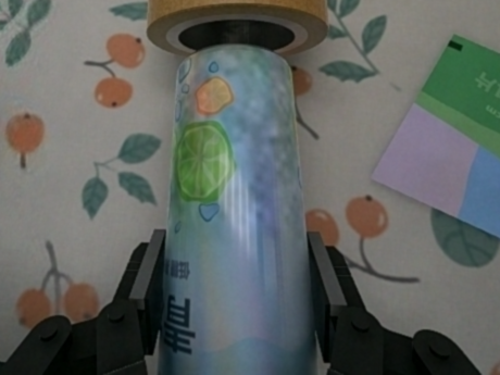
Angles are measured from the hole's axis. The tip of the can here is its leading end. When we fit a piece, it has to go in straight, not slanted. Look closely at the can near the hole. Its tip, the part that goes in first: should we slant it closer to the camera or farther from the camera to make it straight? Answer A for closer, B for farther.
A

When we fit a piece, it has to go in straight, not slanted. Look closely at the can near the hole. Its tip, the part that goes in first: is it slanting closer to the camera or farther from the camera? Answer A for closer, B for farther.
B

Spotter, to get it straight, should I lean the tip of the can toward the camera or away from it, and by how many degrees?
Toward the camera, 12°

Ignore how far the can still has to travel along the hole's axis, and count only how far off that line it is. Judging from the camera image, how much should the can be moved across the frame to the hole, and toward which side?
1 mm toward the right

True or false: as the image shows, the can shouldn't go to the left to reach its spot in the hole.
True

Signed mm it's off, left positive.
1 mm

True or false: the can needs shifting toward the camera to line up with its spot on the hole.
True
